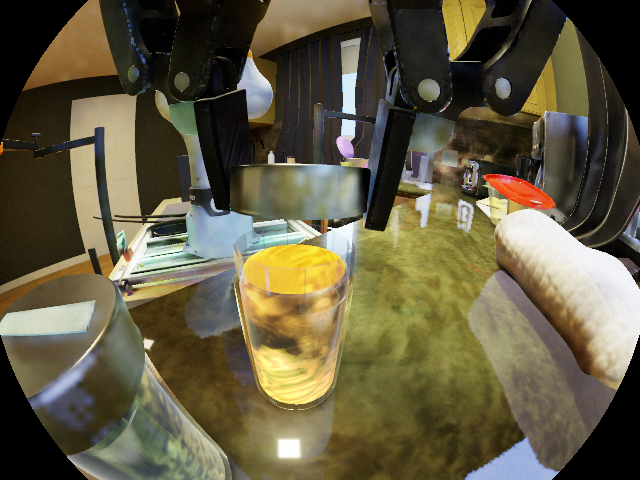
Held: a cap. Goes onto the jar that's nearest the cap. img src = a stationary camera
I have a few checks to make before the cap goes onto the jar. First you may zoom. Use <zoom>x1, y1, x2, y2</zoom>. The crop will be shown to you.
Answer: <zoom>210, 110, 460, 360</zoom>
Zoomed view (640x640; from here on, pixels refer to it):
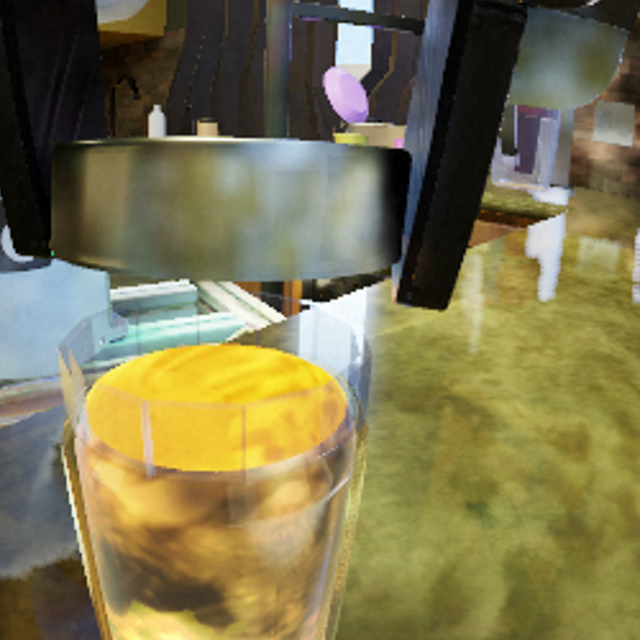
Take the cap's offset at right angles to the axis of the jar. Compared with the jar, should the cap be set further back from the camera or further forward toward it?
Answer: Further forward
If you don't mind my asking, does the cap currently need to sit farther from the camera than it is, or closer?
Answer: closer
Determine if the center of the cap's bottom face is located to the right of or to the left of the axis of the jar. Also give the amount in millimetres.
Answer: Right, 2 mm
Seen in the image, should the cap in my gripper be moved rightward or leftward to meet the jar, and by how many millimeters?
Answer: Leftward, 2 mm
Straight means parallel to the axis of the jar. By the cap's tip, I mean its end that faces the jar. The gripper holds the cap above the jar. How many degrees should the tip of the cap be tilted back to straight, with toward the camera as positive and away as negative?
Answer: -2°
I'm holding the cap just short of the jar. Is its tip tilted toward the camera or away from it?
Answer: Toward the camera.
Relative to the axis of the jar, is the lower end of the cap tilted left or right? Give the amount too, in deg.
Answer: Left, 1°
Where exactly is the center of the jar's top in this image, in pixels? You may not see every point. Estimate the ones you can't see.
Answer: (214, 334)
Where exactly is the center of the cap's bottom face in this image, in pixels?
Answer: (227, 241)
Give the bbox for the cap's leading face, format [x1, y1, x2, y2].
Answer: [48, 219, 404, 282]
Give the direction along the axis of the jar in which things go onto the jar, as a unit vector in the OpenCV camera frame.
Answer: [-0.03, 0.94, 0.35]
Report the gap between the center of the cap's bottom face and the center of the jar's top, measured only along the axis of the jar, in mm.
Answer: 11 mm
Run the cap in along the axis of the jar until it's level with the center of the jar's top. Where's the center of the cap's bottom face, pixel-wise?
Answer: (227, 322)
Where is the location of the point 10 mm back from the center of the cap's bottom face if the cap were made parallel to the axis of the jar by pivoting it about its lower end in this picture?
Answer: (228, 163)
